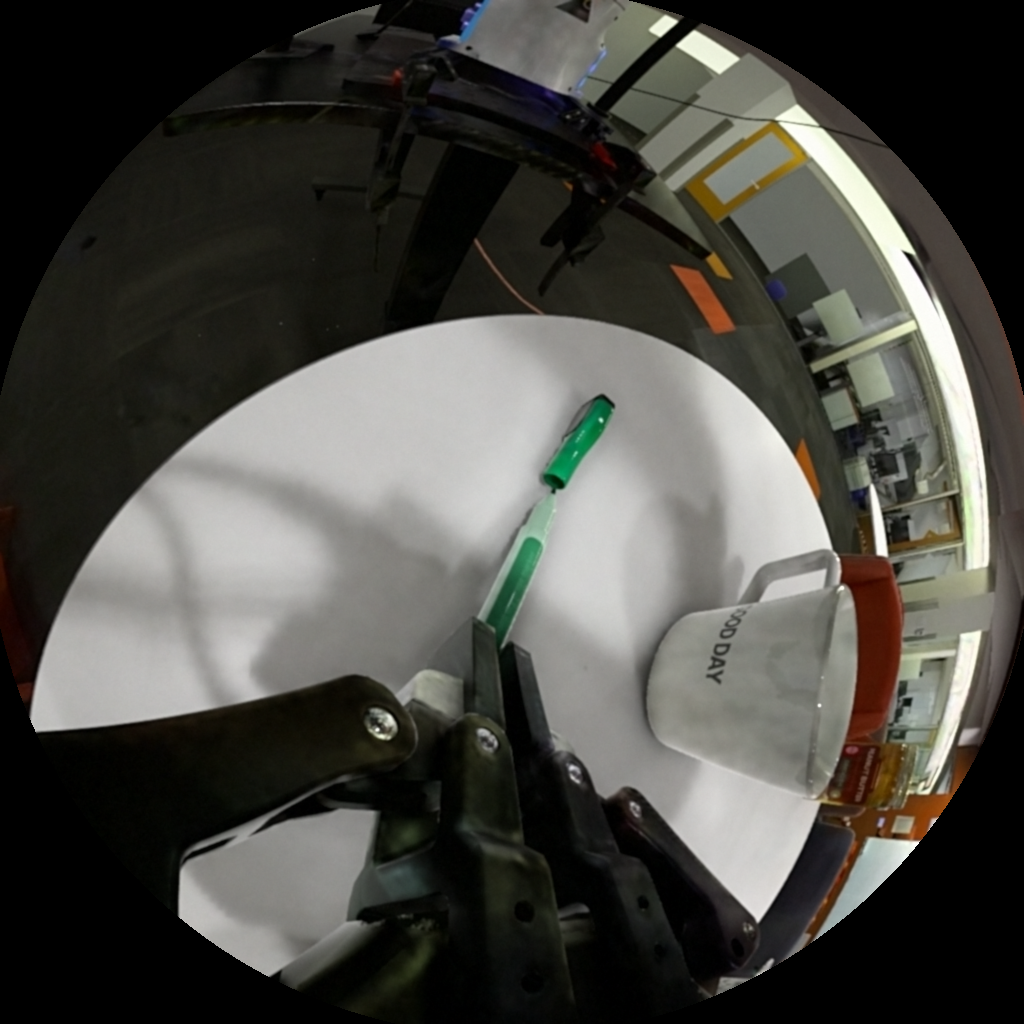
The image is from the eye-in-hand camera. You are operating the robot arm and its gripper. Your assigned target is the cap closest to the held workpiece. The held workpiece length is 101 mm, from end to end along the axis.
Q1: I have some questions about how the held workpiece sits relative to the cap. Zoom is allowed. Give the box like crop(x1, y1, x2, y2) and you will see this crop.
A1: crop(490, 460, 590, 560)
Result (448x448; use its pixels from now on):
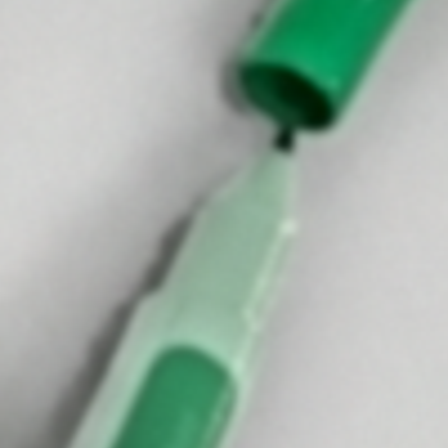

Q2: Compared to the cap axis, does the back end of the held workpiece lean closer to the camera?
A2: yes

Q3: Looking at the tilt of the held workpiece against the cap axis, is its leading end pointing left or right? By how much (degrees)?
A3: left, 5°

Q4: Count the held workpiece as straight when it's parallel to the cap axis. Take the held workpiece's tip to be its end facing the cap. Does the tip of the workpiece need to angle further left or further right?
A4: Further right

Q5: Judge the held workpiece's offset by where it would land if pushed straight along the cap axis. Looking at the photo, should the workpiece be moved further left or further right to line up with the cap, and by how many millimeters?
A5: Further left, 1.7 mm

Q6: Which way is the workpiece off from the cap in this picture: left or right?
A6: right

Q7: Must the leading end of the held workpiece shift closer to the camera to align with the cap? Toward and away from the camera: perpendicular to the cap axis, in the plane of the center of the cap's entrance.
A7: yes
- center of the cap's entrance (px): (287, 97)
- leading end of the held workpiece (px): (293, 123)
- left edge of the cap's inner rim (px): (242, 70)
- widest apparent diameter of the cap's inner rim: 102 px
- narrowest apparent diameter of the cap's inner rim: 53 px
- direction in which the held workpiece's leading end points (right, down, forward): [0.37, -0.70, 0.61]
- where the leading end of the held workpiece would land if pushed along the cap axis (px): (298, 116)
